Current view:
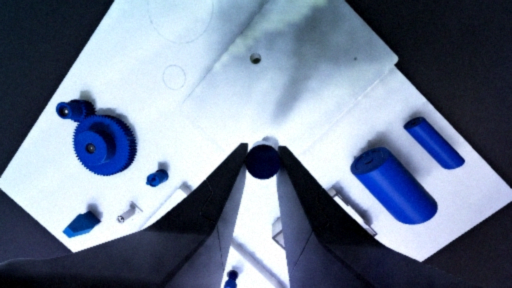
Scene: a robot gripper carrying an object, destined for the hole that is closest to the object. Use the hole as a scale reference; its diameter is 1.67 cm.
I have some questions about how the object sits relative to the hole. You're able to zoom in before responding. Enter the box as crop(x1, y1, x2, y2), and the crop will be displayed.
crop(190, 100, 290, 200)
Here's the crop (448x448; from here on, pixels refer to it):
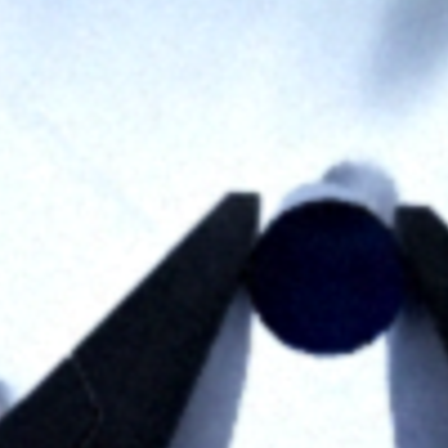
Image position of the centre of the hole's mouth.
(356, 201)
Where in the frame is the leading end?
(319, 229)
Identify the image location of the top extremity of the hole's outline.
(356, 158)
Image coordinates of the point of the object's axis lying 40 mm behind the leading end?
(323, 264)
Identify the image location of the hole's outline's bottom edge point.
(355, 243)
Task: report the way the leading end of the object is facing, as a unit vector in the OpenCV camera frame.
[0.02, -0.05, 1.00]
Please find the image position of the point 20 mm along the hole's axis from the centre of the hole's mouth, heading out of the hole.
(354, 220)
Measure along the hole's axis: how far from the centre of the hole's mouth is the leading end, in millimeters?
Unclear when looking along the axis: roughly 24 to 40 mm. A side view would settle it.
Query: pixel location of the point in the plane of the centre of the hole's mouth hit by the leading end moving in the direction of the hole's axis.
(328, 202)
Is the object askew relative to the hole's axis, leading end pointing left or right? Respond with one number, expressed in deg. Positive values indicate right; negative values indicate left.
-4.0
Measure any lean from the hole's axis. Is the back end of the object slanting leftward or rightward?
It slants rightward.
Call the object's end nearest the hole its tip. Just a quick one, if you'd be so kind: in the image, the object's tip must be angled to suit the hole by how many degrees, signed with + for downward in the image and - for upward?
-6.0°
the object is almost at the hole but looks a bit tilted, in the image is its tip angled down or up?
its tip is angled down.
